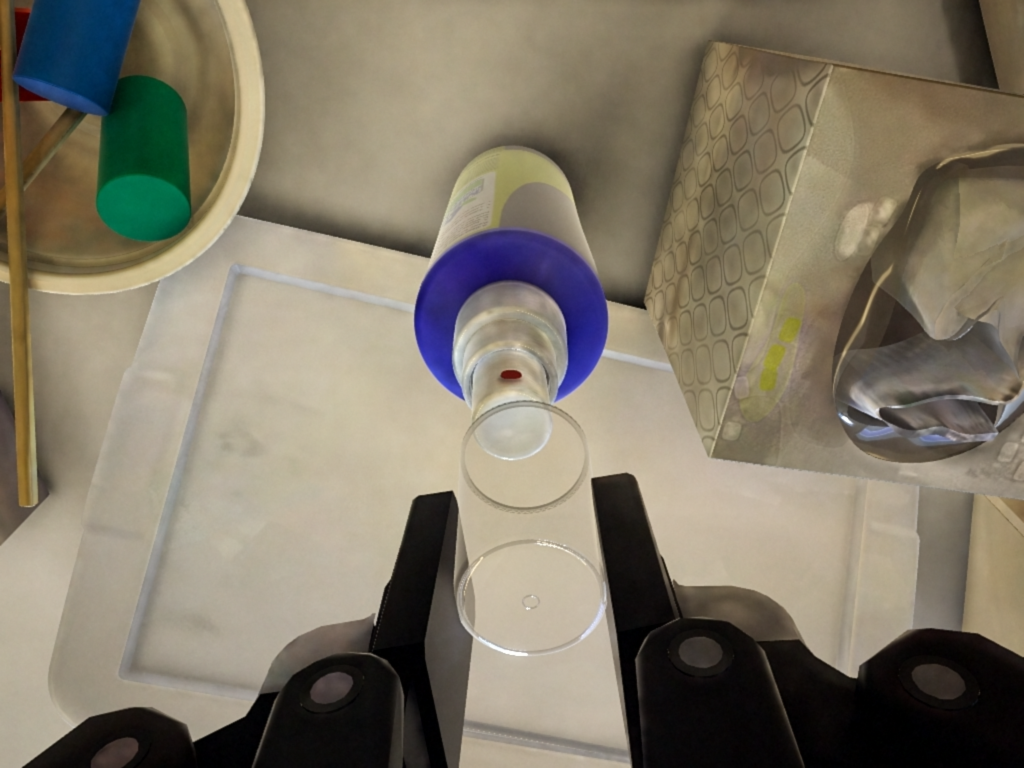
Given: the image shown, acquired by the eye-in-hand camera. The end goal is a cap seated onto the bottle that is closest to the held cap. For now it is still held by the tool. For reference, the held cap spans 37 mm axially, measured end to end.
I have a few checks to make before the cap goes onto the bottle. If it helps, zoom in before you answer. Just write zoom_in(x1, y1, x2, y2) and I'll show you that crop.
zoom_in(360, 280, 730, 650)
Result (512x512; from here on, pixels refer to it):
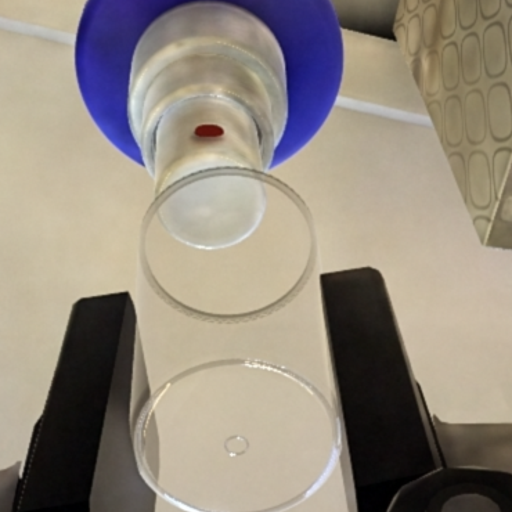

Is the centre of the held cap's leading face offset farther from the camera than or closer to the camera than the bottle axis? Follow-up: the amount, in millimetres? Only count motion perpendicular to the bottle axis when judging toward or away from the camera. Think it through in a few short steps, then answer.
Leading end at [227, 245], bottle at [210, 203]
Gap along the axis ≈ 14.8 mm
Pushed straight on, it lands at [226, 190]
Its miss has a component of 12.9 px closer to the camera
Scale that way ≈ 6.19 px/mm
Offset = 12.9 / 6.19 = 2.1 mm
=> closer, 2.1 mm

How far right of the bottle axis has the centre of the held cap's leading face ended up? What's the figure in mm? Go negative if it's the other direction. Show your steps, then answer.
Leading end at [227, 245], bottle at [210, 203]
Gap along the axis ≈ 14.8 mm
Pushed straight on, it lands at [226, 190]
Its miss has a component of 16.6 px right
Scale that way ≈ 7.06 px/mm
Offset = 16.6 / 7.06 = 2.4 mm
=> 2.4

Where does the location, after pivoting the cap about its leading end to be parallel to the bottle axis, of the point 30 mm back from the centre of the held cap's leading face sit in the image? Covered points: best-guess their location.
[231, 399]

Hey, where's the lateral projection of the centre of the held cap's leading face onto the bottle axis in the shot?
[209, 259]
